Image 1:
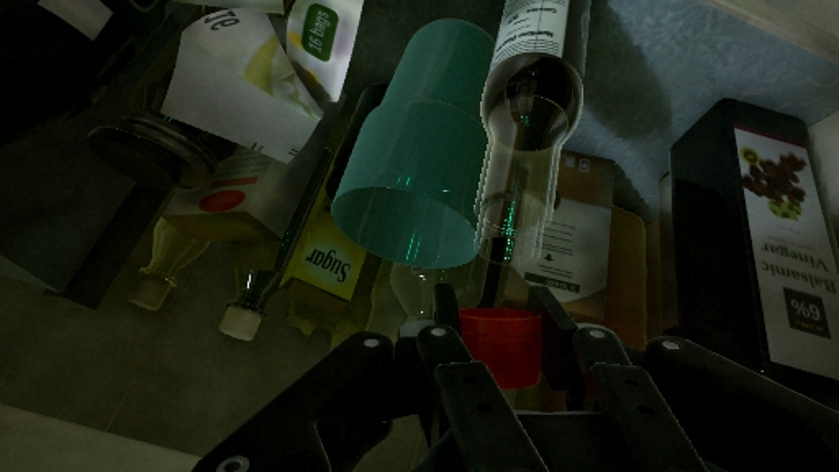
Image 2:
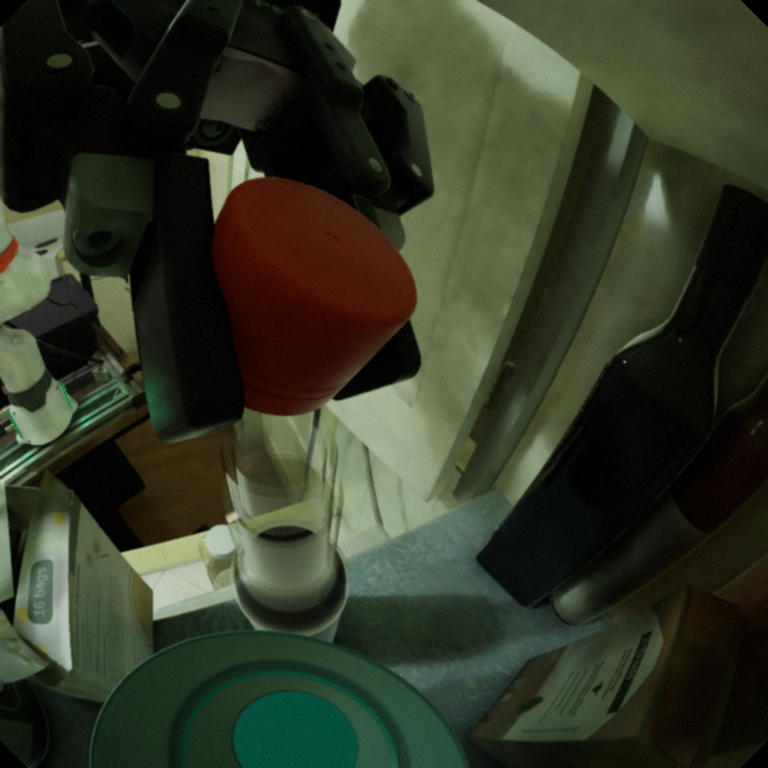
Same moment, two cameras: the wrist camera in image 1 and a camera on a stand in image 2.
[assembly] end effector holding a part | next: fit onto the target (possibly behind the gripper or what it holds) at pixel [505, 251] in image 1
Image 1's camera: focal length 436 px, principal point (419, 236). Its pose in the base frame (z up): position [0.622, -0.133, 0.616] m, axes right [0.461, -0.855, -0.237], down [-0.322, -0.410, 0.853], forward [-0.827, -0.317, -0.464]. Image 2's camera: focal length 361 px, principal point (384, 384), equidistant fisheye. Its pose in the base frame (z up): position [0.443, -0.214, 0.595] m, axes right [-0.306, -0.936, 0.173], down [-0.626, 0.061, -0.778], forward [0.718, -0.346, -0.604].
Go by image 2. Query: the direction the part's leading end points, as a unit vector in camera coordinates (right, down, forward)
[-0.59, 0.53, 0.61]

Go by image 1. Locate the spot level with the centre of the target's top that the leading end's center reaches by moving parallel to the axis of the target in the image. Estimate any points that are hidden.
(506, 247)

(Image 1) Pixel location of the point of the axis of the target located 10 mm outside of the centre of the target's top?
(502, 274)

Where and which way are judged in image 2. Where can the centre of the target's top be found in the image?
(279, 448)

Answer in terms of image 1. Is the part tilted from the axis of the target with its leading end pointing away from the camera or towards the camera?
Towards

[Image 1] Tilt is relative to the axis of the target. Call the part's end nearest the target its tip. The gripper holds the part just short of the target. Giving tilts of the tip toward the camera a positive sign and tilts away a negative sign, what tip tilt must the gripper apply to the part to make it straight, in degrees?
-27°

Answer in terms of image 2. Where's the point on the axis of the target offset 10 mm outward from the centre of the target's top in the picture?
(277, 415)

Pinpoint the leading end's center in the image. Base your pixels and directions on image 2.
(266, 336)

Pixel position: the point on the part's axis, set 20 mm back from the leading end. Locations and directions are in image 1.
(495, 370)

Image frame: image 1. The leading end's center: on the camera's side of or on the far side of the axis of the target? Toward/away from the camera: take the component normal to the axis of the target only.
Camera's side

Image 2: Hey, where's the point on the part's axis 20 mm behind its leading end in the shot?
(323, 250)

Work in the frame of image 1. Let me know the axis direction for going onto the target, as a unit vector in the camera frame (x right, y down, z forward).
[0.24, -0.85, 0.46]

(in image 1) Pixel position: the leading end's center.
(495, 312)

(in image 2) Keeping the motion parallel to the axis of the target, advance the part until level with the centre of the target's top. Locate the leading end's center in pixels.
(270, 440)

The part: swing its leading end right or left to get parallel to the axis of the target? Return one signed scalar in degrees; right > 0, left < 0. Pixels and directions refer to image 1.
+9

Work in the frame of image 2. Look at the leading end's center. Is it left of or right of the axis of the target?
Left

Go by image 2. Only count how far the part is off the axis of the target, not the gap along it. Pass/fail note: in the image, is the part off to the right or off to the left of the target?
Off to the left
